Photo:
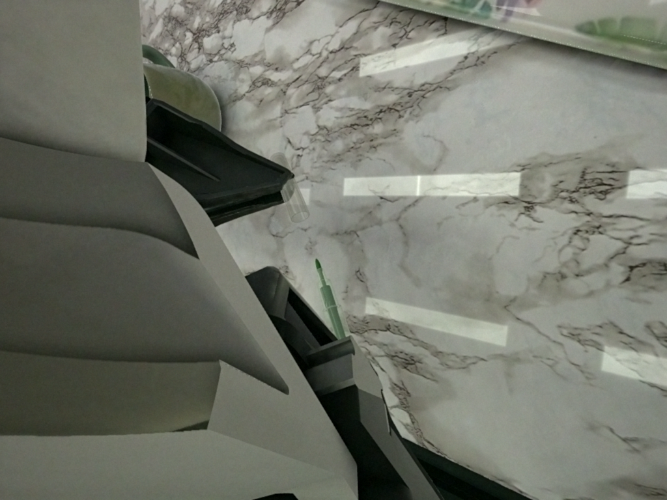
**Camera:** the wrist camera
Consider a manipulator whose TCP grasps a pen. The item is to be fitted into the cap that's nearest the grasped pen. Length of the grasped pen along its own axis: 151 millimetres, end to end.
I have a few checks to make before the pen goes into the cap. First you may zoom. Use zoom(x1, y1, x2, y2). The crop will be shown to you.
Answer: zoom(230, 190, 370, 330)
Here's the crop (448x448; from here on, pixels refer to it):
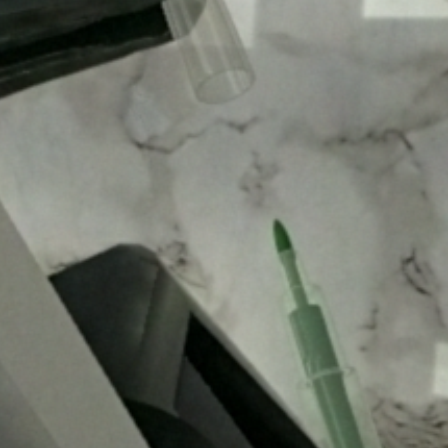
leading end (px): [275, 219]
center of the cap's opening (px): [225, 86]
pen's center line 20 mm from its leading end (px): [311, 335]
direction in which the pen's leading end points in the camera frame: [-0.29, -0.87, 0.39]
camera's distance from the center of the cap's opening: 18.4 cm
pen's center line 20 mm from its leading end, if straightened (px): [320, 332]
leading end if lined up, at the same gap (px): [271, 203]
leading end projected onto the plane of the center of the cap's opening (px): [230, 104]

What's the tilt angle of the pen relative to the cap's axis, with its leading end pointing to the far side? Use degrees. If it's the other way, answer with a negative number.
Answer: 0

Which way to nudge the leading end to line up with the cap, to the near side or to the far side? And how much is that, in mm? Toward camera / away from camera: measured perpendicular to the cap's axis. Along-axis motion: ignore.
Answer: 6.5 mm to the near side

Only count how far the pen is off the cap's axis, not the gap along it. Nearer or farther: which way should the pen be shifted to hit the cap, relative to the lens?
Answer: Nearer

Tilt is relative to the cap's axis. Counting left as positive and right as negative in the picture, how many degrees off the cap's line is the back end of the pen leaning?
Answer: 4°

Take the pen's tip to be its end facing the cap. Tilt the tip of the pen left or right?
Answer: Left
